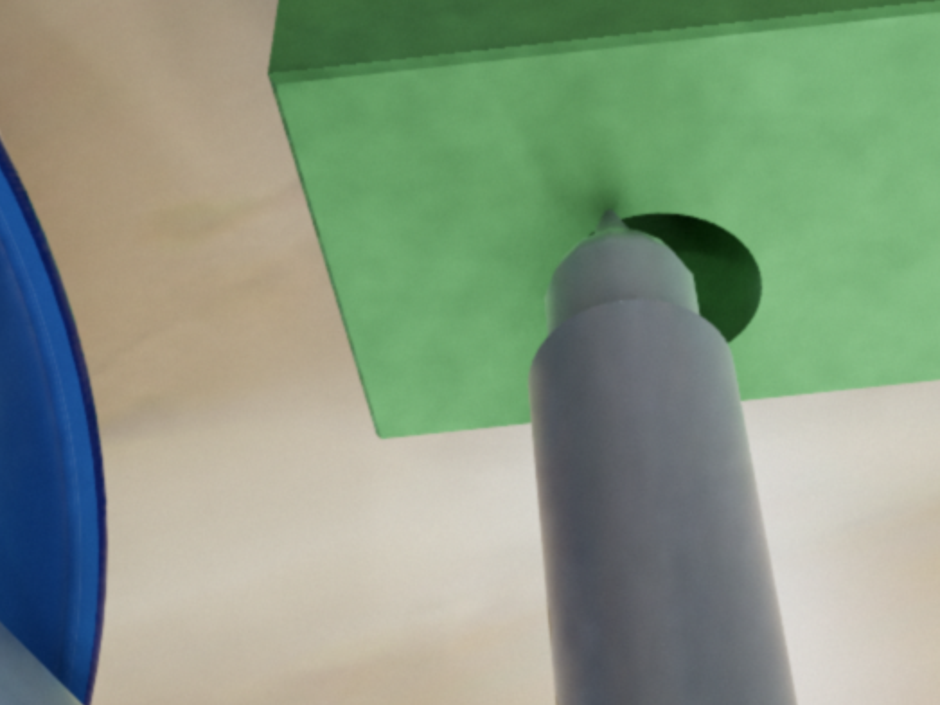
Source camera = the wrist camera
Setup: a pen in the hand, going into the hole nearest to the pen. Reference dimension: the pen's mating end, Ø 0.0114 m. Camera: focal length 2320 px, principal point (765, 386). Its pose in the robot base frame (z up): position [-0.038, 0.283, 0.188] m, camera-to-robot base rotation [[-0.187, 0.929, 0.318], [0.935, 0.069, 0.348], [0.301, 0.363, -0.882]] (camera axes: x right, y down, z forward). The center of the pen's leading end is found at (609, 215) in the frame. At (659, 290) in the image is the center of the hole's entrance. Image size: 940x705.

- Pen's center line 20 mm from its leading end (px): (640, 439)
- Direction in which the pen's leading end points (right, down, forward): [-0.13, -0.66, 0.74]
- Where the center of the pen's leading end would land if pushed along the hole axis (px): (609, 213)
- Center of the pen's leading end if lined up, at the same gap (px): (659, 292)
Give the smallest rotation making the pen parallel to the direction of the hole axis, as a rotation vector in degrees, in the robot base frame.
[3, 5, -1]
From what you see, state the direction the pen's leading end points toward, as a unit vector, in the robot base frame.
[-0.35, 0.09, -0.93]
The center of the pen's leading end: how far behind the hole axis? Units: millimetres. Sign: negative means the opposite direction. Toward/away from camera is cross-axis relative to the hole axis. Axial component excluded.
-6
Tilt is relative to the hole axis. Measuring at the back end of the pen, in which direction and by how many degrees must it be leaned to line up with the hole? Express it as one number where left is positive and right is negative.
+4°
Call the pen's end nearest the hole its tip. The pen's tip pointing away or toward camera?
away
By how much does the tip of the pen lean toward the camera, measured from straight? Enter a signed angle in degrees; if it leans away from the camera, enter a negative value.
-4°
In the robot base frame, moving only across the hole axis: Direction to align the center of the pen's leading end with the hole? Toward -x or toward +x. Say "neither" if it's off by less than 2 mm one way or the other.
+x
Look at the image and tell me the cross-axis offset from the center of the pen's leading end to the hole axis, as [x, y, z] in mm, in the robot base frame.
[5.1, 4.6, -1.7]
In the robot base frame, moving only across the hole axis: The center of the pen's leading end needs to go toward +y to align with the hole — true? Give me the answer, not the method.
Yes
